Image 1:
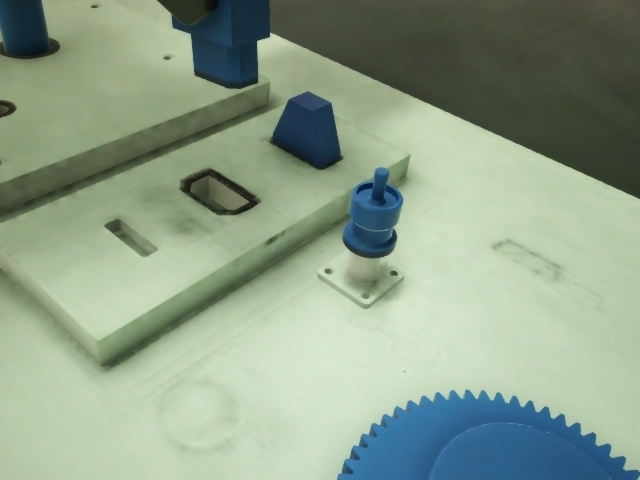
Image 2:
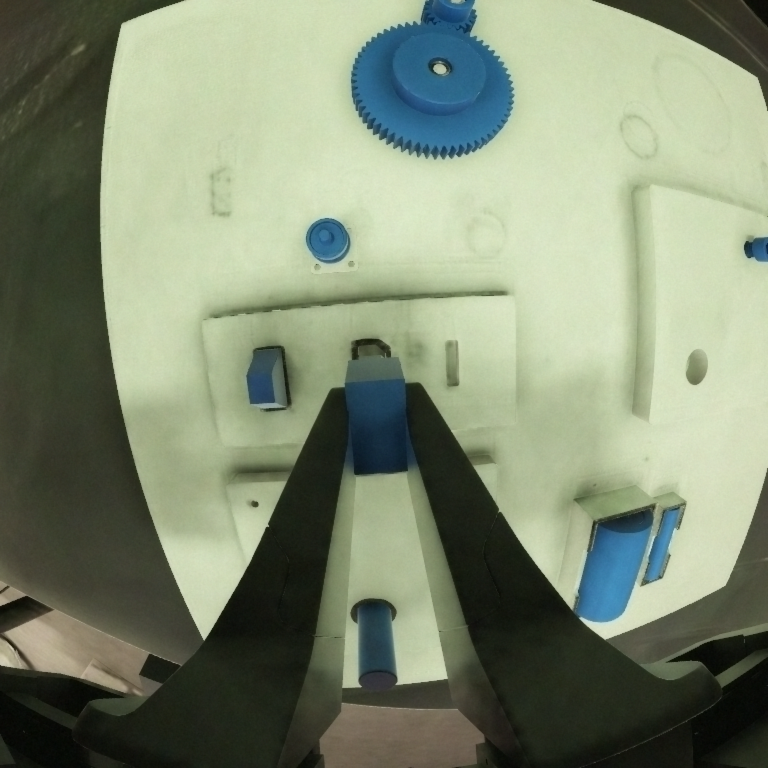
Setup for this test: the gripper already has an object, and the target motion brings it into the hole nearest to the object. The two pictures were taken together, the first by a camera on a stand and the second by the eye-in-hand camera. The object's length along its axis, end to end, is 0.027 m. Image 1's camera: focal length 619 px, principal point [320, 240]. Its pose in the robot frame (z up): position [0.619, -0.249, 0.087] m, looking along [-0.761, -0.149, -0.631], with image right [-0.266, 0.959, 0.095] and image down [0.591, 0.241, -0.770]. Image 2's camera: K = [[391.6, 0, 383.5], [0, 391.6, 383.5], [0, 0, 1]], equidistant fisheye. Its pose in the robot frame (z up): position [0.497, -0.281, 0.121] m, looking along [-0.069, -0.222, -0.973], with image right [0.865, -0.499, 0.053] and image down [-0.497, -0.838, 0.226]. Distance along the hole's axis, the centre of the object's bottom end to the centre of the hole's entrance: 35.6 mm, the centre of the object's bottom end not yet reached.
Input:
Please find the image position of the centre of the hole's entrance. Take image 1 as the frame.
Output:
[216, 193]
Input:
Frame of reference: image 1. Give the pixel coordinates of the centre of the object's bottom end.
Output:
[223, 78]
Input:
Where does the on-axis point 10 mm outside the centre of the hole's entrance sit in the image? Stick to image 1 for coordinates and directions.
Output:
[216, 162]
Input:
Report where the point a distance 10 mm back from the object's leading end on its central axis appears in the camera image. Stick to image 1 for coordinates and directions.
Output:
[220, 36]
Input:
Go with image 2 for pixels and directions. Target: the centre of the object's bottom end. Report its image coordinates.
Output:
[375, 385]
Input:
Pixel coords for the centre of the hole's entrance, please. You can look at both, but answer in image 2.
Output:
[373, 370]
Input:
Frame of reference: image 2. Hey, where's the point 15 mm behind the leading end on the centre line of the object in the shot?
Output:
[377, 407]
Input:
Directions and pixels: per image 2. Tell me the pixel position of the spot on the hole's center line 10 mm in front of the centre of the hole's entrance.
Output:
[374, 376]
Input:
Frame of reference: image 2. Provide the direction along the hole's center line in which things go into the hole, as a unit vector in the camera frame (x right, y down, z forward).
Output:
[-0.05, -0.23, 0.97]
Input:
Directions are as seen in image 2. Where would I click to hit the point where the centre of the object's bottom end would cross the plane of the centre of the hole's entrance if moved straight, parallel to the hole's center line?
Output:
[372, 362]
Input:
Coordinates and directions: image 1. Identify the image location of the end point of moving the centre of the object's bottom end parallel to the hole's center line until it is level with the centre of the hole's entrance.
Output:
[223, 197]
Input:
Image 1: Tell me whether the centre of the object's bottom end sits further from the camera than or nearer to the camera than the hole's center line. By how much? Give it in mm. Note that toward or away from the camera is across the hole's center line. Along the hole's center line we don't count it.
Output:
2.1 mm nearer
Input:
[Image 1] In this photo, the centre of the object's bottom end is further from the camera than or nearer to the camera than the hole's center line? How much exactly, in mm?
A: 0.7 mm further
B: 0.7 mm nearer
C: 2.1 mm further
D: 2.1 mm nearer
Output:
D
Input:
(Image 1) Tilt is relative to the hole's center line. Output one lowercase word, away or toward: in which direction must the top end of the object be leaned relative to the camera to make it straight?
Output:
toward
